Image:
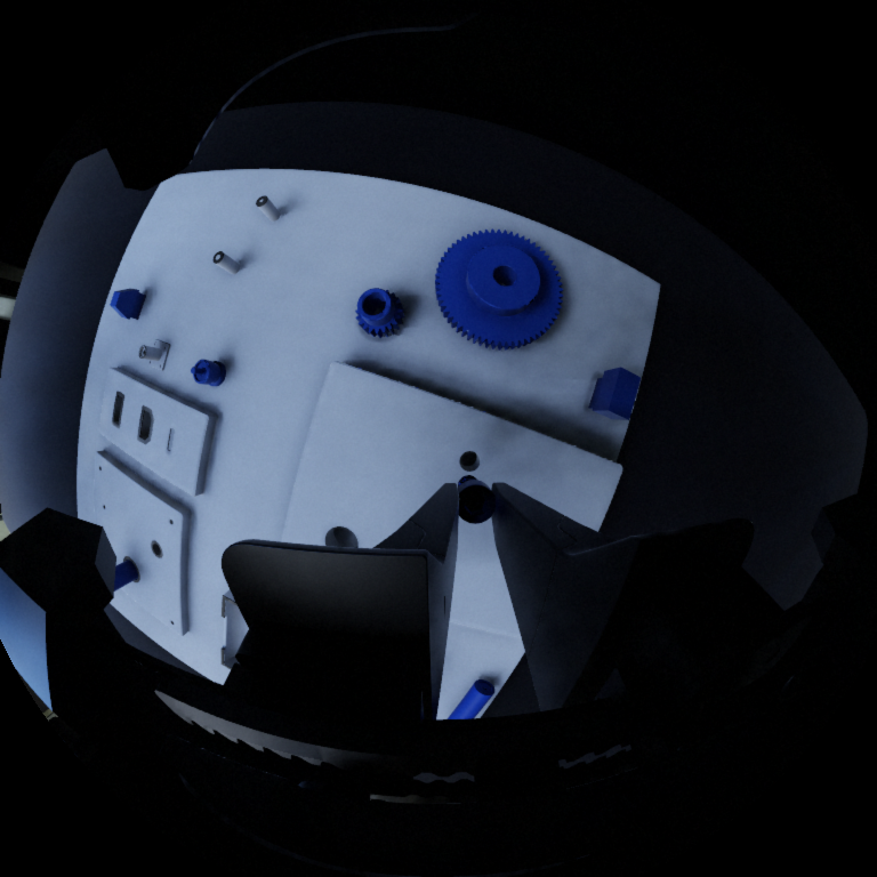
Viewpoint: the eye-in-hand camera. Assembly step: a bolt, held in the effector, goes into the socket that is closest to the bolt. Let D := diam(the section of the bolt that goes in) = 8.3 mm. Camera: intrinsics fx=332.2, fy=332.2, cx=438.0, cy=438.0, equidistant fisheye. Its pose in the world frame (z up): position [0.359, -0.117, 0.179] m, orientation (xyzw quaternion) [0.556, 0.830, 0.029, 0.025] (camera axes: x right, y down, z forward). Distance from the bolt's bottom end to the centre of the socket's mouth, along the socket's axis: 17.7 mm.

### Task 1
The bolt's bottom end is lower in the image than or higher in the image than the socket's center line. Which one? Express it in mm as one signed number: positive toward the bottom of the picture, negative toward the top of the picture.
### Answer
+7

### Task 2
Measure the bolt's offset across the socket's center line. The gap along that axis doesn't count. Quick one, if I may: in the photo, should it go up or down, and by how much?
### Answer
Up, 7 mm

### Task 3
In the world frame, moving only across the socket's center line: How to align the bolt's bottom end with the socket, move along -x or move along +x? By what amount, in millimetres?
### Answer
-x, 7 mm

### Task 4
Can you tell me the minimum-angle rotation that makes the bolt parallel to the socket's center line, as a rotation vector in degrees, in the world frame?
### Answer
[1, 0, 0]

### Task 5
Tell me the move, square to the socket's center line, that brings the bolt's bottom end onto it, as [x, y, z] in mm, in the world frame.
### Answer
[-7.2, -0.7, 0.0]

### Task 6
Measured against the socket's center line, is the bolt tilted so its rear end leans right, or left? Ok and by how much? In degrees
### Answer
Right, 1°

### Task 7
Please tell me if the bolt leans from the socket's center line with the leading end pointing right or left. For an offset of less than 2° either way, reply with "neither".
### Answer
neither

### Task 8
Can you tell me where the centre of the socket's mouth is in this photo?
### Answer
[470, 461]

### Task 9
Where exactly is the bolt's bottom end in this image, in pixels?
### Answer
[468, 485]

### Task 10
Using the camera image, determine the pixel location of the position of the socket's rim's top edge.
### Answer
[470, 451]

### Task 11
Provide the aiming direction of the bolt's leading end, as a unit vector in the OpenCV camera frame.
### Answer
[0.00, -0.08, 1.00]

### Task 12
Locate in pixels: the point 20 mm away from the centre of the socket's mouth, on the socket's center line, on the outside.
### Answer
[474, 468]

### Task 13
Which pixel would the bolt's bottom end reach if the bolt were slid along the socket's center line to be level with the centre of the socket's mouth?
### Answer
[465, 476]
